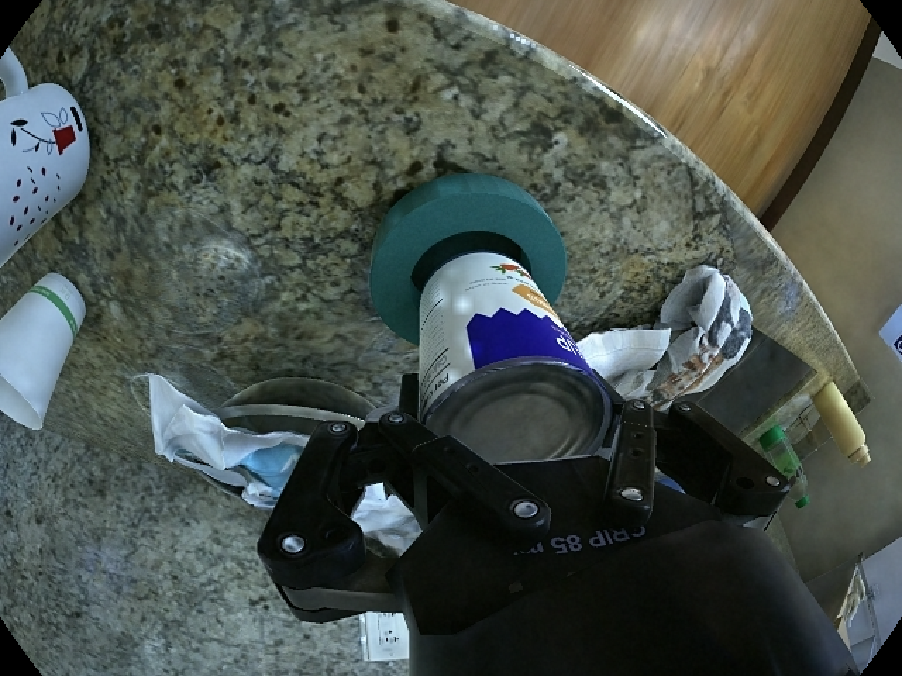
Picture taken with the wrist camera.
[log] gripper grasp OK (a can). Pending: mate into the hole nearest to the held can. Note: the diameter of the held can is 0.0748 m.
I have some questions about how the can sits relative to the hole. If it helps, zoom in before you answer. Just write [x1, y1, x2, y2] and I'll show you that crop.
[220, 130, 590, 500]
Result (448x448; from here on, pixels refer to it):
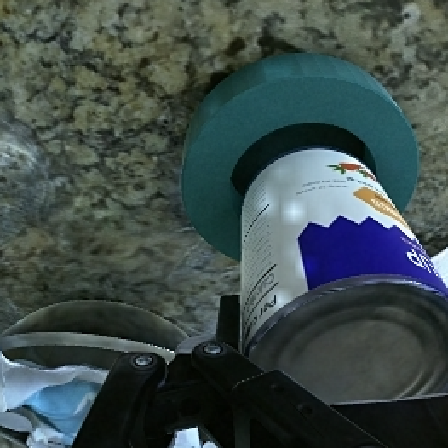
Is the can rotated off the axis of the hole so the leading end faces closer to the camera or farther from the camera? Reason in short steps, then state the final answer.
Leading end at [313, 215]
50 mm back along its center line: [329, 269]
If it were straight, that would be at [334, 290]
The difference has a component of 18.6 px closer to the camera
At about 1.46 px/mm, that's 18.6 / 1.46 = 12.7 mm
Its rear end leans asin(12.7 / 50) = 15° that way, so its leading end points farther from the camera
Final answer: Farther
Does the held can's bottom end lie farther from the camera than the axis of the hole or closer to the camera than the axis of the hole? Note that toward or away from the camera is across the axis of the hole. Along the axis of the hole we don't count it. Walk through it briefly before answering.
Leading end at [313, 215], hole at [304, 188]
Gap along the axis ≈ 9.7 mm
Pushed straight in, it lands at [310, 203]
Its miss has a component of 15.9 px farther from the camera
Scale that way ≈ 1.47 px/mm
Offset = 15.9 / 1.47 = 10.8 mm
Final answer: Farther
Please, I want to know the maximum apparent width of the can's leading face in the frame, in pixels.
144 px
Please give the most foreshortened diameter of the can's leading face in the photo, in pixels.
128 px
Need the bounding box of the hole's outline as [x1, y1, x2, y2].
[229, 122, 376, 241]
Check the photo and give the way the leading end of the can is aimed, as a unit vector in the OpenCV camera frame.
[-0.07, -0.52, 0.85]
